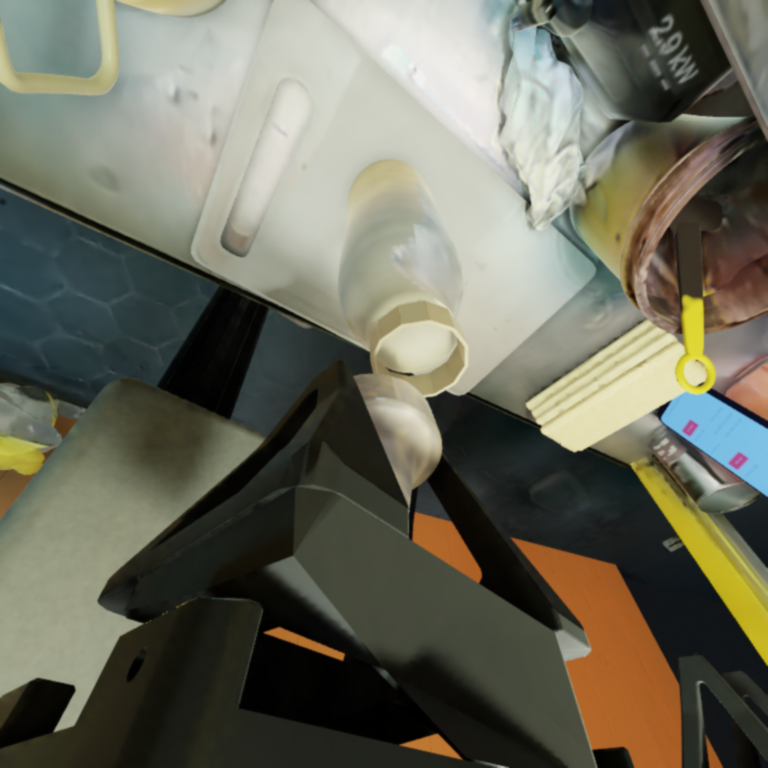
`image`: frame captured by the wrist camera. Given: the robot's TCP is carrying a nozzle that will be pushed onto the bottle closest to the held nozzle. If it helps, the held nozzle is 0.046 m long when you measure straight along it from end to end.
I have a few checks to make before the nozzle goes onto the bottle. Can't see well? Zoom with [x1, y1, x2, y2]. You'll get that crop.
[260, 230, 540, 510]
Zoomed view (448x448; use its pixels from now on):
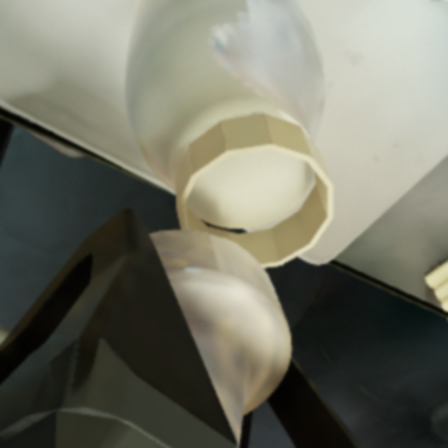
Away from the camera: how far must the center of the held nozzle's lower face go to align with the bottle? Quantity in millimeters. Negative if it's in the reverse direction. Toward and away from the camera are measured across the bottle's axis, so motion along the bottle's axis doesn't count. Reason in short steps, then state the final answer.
Leading end at (180, 308), bottle at (256, 213)
Gap along the axis ≈ 22.2 mm
Pushed straight on, it lands at (177, 244)
Its miss has a component of 21.3 px further from the camera
Scale that way ≈ 3.06 px/mm
Offset = 21.3 / 3.06 = 7.0 mm
Answer: -7.0
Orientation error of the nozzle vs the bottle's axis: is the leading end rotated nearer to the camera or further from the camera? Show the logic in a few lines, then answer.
If it were straight, the nozzle would be seen about 47° from end-on
It's seen about 38° from end-on
Its back end leans 47 - 38 = 9° nearer to the camera, so its leading end points further from the camera
Answer: further
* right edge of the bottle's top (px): (335, 203)
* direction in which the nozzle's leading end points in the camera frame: [-0.09, -0.52, 0.85]
